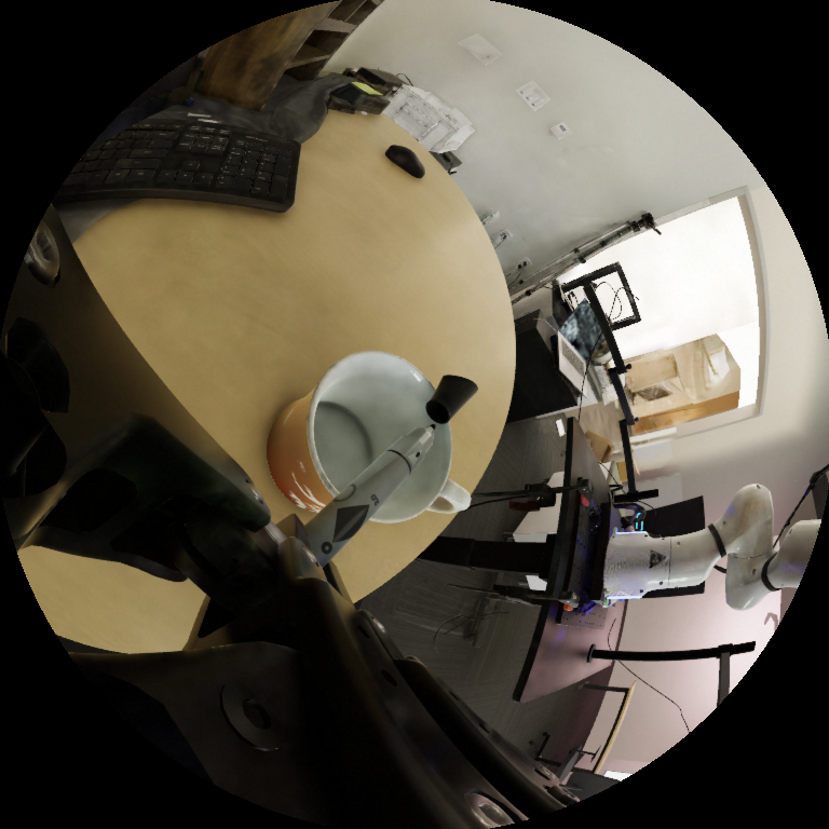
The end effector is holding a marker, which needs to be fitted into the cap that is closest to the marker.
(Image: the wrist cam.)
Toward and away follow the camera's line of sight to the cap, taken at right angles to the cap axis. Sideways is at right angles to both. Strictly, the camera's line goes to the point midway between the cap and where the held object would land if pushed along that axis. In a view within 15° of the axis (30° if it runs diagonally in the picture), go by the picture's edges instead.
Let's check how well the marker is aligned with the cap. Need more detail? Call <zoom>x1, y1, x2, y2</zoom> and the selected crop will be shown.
<zoom>380, 370, 490, 480</zoom>
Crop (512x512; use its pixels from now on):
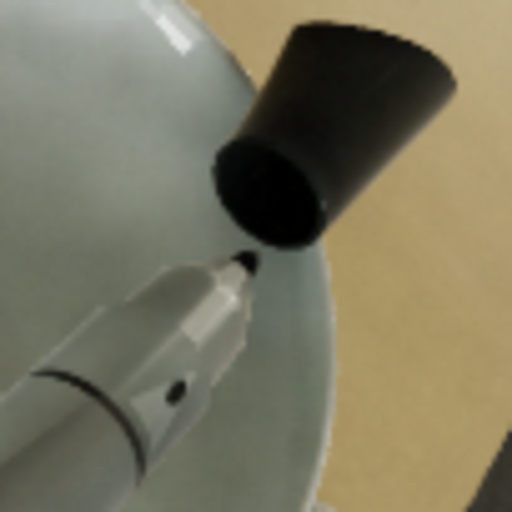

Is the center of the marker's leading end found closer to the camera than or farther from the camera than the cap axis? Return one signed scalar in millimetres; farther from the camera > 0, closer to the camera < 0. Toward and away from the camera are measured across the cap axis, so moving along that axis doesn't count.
-3.6

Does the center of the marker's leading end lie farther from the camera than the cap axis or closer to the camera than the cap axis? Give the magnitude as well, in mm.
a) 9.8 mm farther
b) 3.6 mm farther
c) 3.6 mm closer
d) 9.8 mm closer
c

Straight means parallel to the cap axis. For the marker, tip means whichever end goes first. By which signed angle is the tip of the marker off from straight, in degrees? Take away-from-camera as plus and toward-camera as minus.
+6°

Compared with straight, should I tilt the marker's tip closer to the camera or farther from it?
Closer to the camera.
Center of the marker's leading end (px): x=258, y=250
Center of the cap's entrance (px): x=268, y=195
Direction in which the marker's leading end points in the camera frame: [0.52, -0.46, 0.72]
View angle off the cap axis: 46°
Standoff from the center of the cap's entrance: 10.6 mm
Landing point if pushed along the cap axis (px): x=304, y=202
